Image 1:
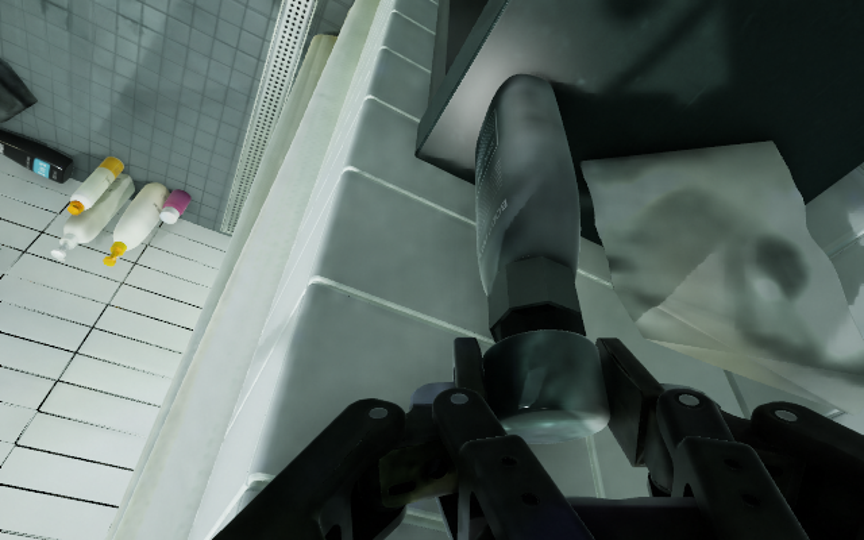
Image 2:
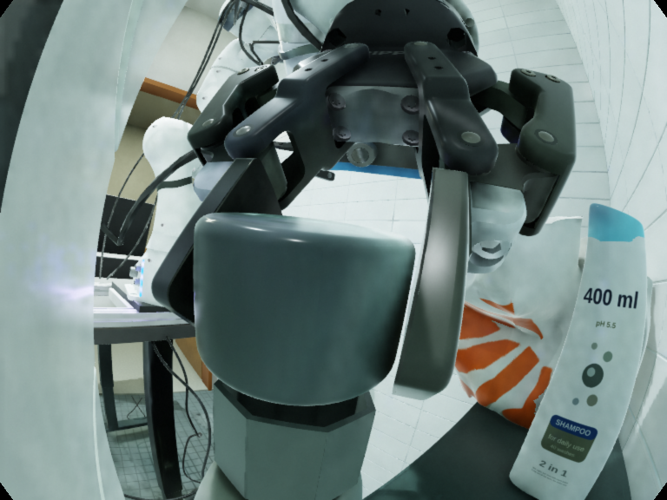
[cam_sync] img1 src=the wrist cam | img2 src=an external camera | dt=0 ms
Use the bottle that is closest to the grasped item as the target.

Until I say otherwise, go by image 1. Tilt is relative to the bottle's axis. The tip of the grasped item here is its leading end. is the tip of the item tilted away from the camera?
no
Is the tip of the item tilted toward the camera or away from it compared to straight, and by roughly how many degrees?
Toward the camera, 12°
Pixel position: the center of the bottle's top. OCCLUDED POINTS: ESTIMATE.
(538, 333)
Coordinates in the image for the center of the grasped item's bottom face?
(538, 353)
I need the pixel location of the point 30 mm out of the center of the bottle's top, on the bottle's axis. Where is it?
(550, 417)
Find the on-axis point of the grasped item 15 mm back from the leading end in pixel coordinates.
(544, 400)
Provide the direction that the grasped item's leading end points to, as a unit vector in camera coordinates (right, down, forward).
[0.00, -0.83, 0.55]
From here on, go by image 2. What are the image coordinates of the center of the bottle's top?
(297, 386)
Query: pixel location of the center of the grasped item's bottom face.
(297, 347)
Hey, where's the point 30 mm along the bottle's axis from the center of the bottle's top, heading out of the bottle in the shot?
(319, 231)
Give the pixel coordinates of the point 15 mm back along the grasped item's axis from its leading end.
(304, 270)
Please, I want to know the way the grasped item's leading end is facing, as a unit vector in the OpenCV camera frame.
[-0.12, 0.98, 0.16]
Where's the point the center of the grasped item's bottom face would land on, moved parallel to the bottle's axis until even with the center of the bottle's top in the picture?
(292, 385)
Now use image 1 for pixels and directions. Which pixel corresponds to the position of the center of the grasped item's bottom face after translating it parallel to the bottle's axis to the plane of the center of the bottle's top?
(535, 333)
